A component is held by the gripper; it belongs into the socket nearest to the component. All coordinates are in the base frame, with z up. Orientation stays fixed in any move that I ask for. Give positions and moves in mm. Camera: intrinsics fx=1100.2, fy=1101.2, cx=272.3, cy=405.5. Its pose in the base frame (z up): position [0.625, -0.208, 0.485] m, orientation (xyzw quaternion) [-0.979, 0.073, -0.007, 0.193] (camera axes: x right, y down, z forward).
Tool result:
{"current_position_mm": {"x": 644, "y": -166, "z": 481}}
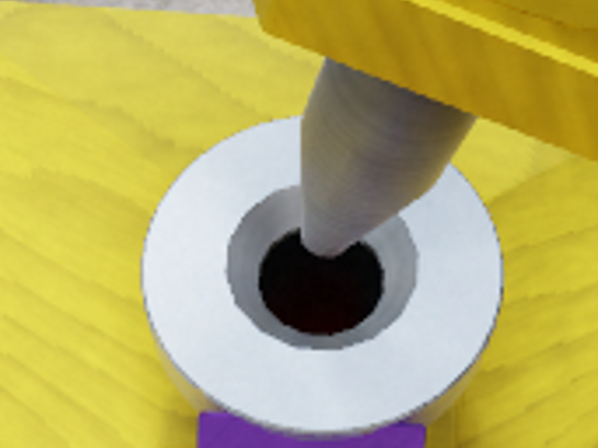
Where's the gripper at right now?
{"x": 644, "y": -166, "z": 481}
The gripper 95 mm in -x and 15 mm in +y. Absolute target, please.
{"x": 549, "y": -151, "z": 481}
